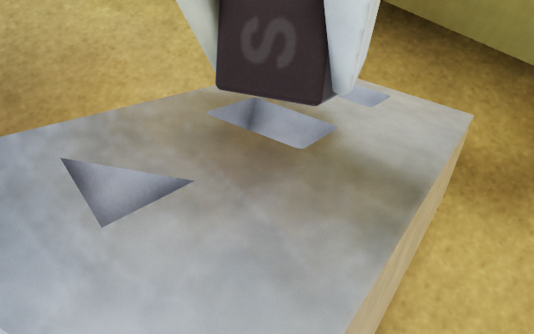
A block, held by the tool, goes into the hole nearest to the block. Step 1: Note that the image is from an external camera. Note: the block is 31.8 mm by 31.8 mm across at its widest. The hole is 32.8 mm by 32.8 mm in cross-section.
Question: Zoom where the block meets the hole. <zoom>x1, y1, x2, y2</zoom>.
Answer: <zoom>160, 0, 410, 250</zoom>
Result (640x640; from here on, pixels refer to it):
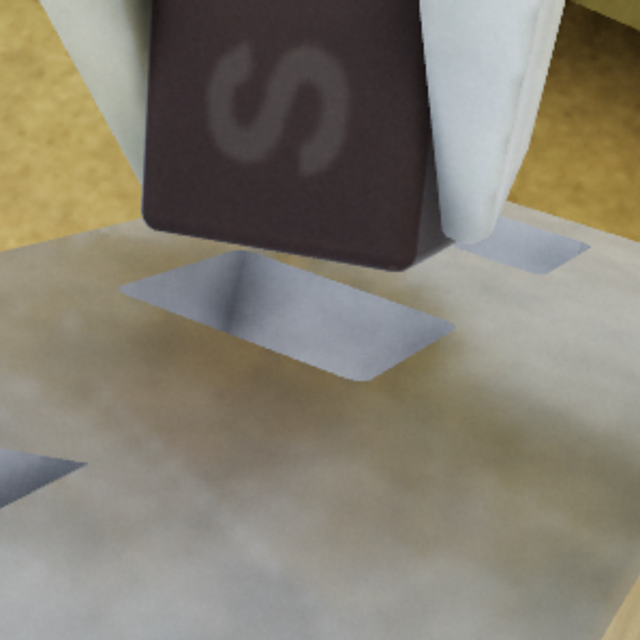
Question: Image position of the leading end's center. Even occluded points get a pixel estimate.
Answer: (320, 232)
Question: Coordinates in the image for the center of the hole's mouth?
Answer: (294, 308)
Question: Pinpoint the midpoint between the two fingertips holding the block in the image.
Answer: (332, 172)
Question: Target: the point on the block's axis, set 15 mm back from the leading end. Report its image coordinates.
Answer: (333, 99)
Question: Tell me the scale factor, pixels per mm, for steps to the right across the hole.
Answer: 8.2
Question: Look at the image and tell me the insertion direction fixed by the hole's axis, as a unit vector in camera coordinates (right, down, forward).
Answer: [-0.21, 0.90, 0.38]
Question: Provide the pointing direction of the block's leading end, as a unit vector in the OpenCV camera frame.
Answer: [-0.08, 0.94, 0.33]
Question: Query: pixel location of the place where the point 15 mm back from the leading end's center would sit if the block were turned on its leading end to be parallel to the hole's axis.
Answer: (351, 103)
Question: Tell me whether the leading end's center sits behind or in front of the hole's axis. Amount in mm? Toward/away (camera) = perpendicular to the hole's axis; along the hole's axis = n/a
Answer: 5.5 mm in front
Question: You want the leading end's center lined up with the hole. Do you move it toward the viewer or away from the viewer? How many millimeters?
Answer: 5.5 mm away
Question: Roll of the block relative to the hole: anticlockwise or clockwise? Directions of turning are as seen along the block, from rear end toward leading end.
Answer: Anticlockwise
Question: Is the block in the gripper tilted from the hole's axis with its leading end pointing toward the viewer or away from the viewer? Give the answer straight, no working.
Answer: Toward
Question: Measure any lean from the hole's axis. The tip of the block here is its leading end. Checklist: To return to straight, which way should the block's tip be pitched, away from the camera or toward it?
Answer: The tip should be pitched 2.7° away from the camera.
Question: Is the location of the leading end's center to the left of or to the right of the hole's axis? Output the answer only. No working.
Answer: Right
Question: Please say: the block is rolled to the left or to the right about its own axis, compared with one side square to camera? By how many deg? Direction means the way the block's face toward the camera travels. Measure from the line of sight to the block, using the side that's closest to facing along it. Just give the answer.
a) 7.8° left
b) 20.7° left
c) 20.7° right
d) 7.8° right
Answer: b
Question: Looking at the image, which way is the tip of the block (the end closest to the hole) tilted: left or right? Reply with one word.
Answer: right
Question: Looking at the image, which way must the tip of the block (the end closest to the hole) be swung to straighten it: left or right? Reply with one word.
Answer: left
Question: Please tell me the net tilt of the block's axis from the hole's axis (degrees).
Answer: 8.2
